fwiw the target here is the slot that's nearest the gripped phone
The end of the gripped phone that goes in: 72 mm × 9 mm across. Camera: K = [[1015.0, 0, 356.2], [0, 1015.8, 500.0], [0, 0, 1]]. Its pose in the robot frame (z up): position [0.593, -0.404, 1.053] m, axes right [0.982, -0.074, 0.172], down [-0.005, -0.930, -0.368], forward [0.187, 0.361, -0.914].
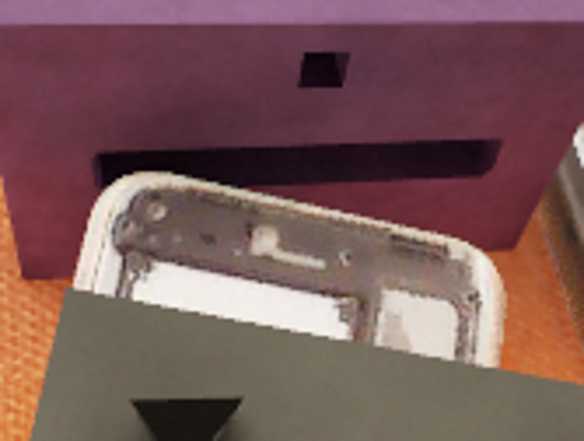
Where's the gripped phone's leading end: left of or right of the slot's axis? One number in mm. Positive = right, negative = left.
-0.9
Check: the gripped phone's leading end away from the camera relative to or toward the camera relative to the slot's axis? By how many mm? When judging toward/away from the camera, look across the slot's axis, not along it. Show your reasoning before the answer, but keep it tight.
Leading end at (310, 215), slot at (304, 165)
Gap along the axis ≈ 9.2 mm
Pushed straight in, it lands at (301, 173)
Its miss has a component of 6.9 px away from the camera
Scale that way ≈ 3.61 px/mm
Offset = 6.9 / 3.61 = 1.9 mm
Final answer: away, 1.9 mm
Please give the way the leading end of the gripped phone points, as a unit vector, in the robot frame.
[0.19, 0.98, 0.07]
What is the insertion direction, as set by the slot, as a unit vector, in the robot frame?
[-0.12, 0.99, 0.00]
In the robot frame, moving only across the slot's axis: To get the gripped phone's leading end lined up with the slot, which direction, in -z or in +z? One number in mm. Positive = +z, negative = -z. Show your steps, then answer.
Move right ≈ 0.9 mm, along [0.96, 0.12, 0.26]
Move away from the camera ≈ -1.9 mm, along [0.26, 0.03, -0.96]
z: 0.9 × 0.26 + -1.9 × -0.96 = 2.1 mm
Final answer: 2.1
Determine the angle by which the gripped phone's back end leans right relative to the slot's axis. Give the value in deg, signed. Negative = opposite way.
-19
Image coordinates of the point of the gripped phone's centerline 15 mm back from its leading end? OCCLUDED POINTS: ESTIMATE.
(297, 289)
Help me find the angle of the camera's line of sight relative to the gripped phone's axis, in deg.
56°
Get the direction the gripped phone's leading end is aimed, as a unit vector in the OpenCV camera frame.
[0.13, -0.94, 0.32]
